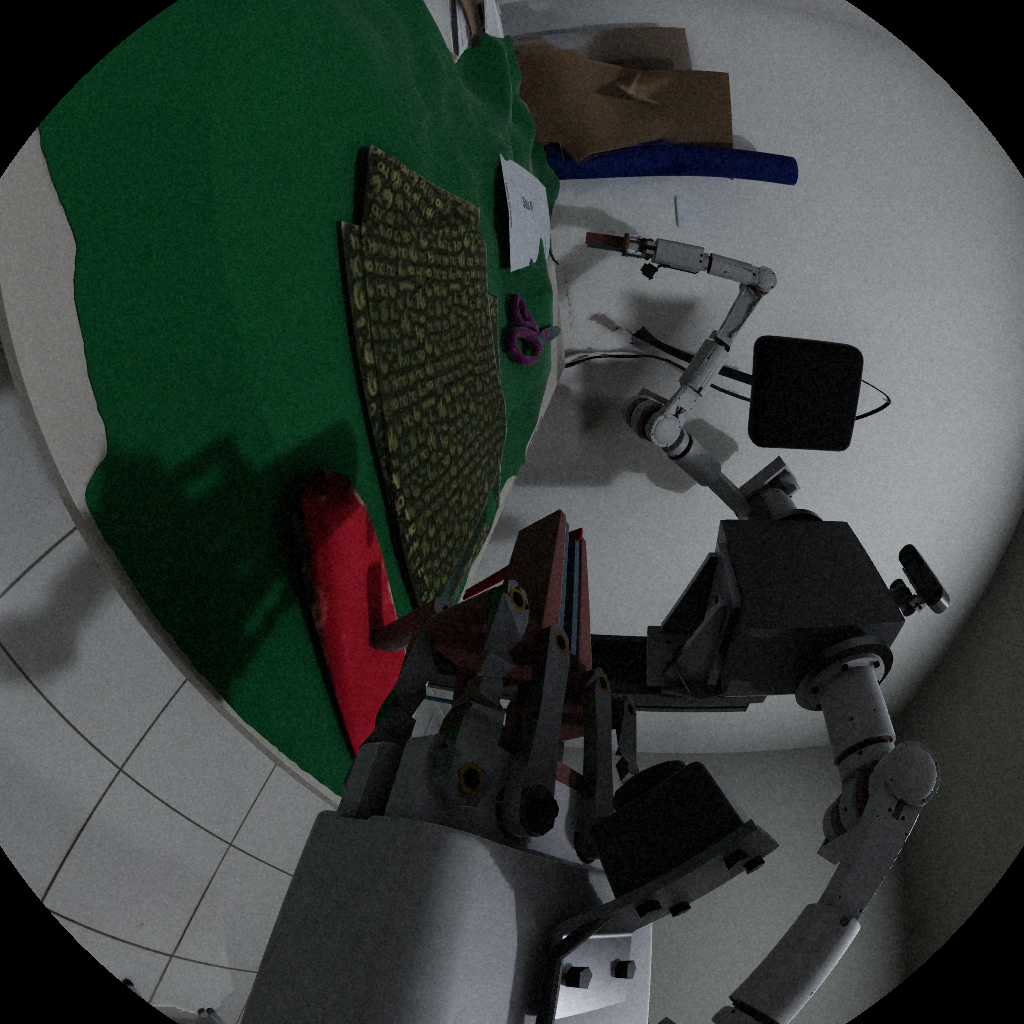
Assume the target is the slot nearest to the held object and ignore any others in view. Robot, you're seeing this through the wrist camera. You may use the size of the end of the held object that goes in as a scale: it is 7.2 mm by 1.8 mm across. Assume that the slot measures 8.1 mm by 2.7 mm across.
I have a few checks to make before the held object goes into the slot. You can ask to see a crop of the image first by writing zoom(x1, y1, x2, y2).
zoom(410, 540, 540, 670)
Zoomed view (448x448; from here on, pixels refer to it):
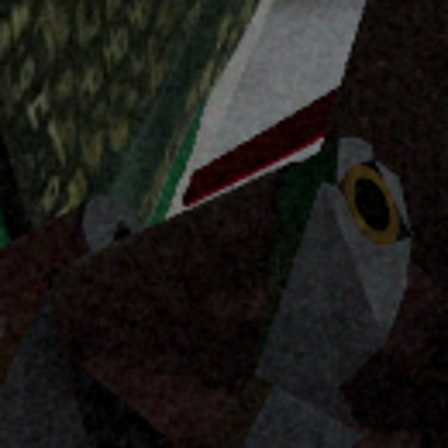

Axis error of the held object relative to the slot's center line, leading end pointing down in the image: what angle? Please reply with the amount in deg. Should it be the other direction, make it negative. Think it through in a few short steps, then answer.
Leading end at x=186, y=191
20 mm back along its center line: x=305, y=125
If it were straight, that would be at x=305, y=126
The difference has a component of 0.6 px up in the image
At about 7.97 px/mm, that's 0.6 / 7.97 = 0.1 mm
Its tail end leans asin(0.1 / 20) = 0° that way
So: 0

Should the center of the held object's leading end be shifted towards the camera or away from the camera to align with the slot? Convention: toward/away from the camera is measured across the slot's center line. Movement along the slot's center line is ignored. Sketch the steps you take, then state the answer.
Leading end at x=186, y=191, slot at x=120, y=241
Gap along the axis ≈ 16.1 mm
Pushed straight in, it lands at x=99, y=238
Its miss has a component of 16.5 px towards the camera
Scale that way ≈ 4.17 px/mm
Offset = 16.5 / 4.17 = 4.0 mm
So: away

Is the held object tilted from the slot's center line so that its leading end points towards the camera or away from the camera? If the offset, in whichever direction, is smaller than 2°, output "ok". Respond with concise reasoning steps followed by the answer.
Leading end at x=186, y=191
20 mm back along its center line: x=305, y=125
If it were straight, that would be at x=305, y=126
The difference has a component of 0.5 px away from the camera
At about 3.57 px/mm, that's 0.5 / 3.57 = 0.1 mm
Its tail end leans asin(0.1 / 20) = 0° that way
So: ok

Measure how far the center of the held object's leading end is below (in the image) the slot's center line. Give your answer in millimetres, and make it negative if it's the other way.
-1.7

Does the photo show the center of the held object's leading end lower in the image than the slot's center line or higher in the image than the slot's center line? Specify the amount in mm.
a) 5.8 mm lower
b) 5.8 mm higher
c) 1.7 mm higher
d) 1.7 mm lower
c

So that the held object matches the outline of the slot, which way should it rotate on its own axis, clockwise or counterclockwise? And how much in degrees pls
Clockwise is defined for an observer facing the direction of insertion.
Can't tell exactly from this view: probably between 13° clockwise and 15° counterclockwise. A closer look or another angle would help.
